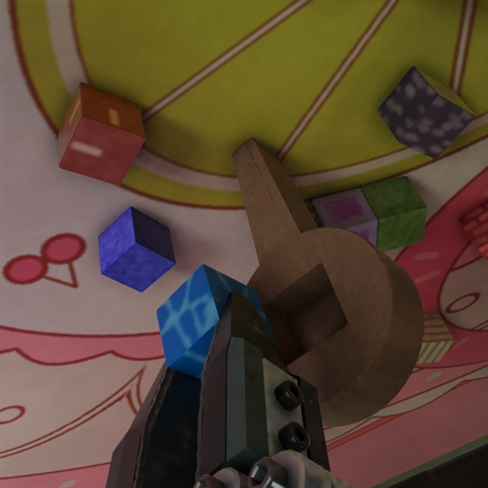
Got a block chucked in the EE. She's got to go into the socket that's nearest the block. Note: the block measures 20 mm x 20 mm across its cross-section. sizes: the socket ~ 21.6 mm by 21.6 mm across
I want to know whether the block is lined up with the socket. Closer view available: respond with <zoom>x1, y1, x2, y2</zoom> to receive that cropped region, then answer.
<zoom>130, 228, 390, 488</zoom>
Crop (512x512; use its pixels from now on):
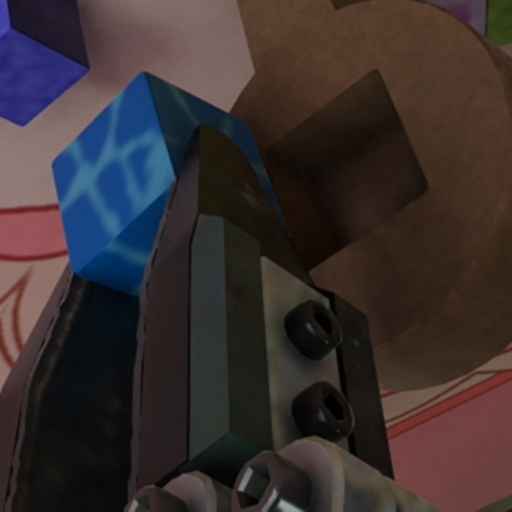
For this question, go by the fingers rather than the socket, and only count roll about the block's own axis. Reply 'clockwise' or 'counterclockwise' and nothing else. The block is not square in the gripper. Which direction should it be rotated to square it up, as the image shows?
clockwise
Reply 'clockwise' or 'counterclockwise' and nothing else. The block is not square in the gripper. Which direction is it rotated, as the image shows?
counterclockwise
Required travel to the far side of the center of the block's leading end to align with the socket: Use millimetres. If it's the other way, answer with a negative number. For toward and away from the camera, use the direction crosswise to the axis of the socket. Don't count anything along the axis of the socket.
-8.3
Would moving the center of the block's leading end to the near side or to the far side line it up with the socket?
Near side
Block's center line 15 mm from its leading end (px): [137, 182]
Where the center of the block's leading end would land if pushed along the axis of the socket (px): [257, 236]
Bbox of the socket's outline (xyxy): [263, 66, 430, 275]
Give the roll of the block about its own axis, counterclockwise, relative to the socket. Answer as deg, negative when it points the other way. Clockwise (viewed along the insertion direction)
+4
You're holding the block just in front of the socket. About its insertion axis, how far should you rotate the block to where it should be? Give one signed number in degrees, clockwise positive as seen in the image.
+4°
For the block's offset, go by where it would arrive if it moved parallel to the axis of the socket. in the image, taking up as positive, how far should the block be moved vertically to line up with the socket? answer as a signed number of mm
+13.5 mm
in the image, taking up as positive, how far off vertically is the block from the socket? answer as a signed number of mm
-13.5 mm
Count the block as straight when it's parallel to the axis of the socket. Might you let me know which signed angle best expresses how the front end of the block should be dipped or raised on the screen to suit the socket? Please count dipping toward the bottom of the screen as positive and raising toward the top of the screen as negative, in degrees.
+2°
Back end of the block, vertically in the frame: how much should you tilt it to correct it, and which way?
2°, up
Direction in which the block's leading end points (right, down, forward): [0.70, 0.40, 0.59]
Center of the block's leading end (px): [219, 218]
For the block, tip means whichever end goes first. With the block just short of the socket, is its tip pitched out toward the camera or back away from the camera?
Out toward the camera
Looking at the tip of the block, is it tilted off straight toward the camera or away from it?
Toward
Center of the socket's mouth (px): [340, 168]
